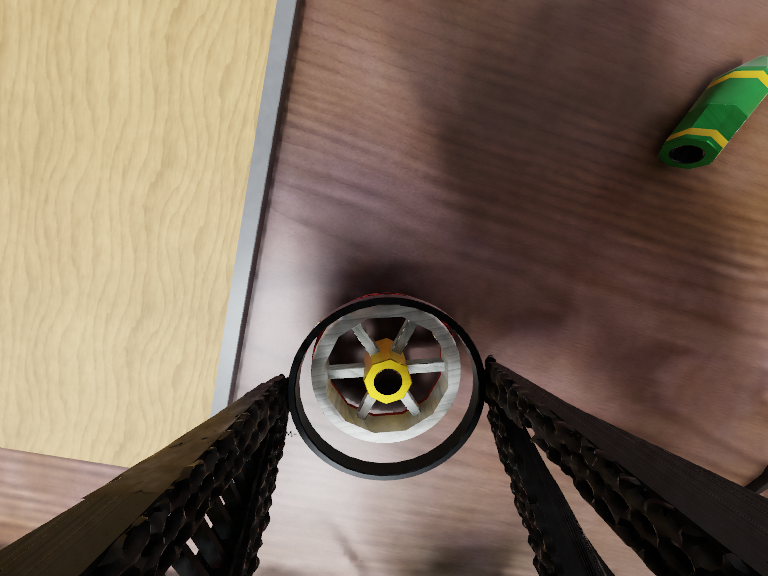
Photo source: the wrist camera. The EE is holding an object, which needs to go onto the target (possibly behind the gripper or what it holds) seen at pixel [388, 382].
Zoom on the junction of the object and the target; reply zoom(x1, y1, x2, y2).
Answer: zoom(230, 230, 550, 550)
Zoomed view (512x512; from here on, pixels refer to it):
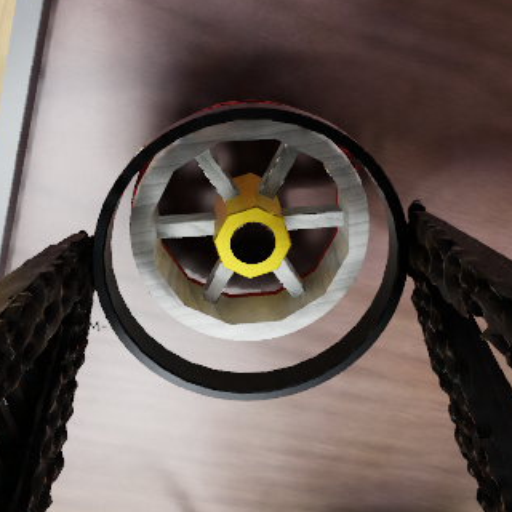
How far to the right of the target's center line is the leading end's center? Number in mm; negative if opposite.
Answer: -0.5
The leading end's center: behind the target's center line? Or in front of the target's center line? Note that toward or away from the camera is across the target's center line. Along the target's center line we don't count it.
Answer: in front
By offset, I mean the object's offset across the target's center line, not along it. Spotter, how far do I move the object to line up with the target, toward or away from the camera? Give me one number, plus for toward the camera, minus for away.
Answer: -2.6 mm
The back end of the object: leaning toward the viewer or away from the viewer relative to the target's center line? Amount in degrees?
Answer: toward, 0.6°
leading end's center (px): [251, 249]
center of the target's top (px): [253, 243]
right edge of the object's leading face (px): [398, 230]
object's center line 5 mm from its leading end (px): [252, 261]
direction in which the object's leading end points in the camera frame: [-0.04, -0.16, 0.99]
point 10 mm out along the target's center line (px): [256, 266]
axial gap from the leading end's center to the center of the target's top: 6.9 mm
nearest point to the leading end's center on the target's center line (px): [255, 259]
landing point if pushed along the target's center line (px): [250, 234]
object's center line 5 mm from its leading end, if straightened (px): [253, 261]
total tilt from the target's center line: 1.0°
